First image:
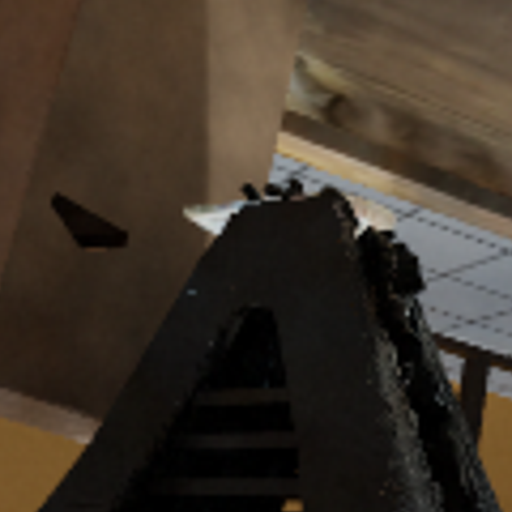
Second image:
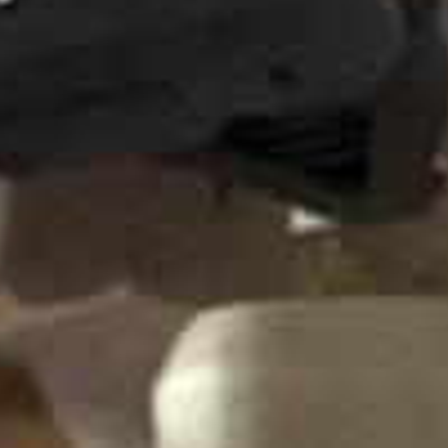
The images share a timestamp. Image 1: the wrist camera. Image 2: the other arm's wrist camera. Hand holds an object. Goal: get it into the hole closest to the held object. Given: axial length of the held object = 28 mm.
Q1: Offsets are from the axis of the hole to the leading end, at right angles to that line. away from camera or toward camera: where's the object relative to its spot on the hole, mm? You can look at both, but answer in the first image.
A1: away from camera, 9 mm
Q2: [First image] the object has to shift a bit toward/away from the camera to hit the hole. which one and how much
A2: toward, 9 mm
